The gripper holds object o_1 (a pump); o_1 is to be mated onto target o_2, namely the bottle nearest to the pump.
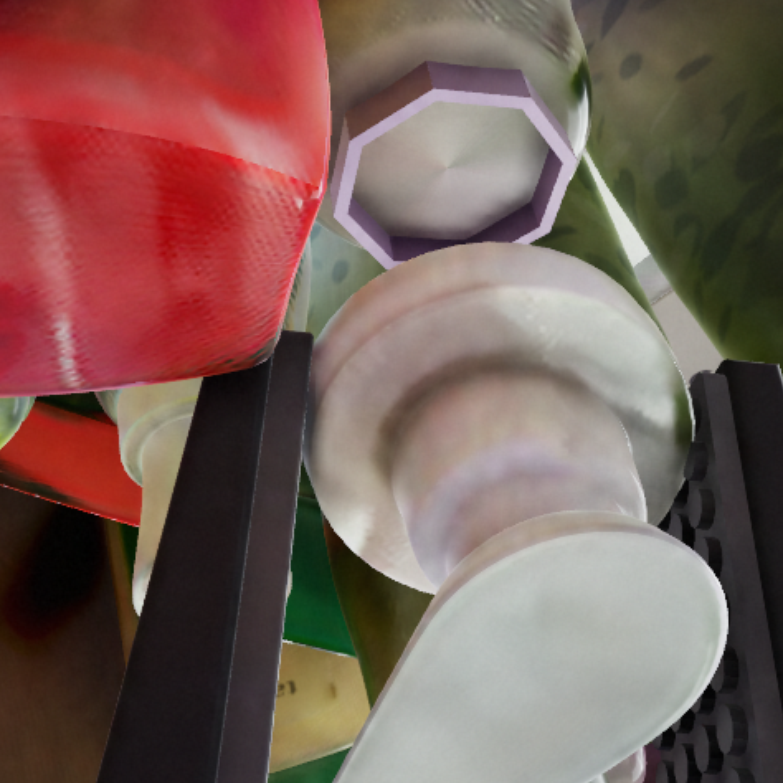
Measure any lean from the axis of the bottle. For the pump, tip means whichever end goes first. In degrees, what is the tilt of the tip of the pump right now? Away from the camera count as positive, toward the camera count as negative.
+14°
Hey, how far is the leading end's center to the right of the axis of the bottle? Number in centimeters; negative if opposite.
-0.23
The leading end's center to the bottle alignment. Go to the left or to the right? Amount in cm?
Right, 0.23 cm
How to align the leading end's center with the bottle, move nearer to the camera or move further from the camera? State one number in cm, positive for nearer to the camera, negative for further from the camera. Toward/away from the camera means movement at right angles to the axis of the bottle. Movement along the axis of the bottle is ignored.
-0.35
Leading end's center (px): (482, 400)
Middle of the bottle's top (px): (455, 189)
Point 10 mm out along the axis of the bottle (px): (471, 252)
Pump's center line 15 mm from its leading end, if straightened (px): (519, 555)
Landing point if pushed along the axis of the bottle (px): (427, 170)
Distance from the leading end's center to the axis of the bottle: 0.42 cm
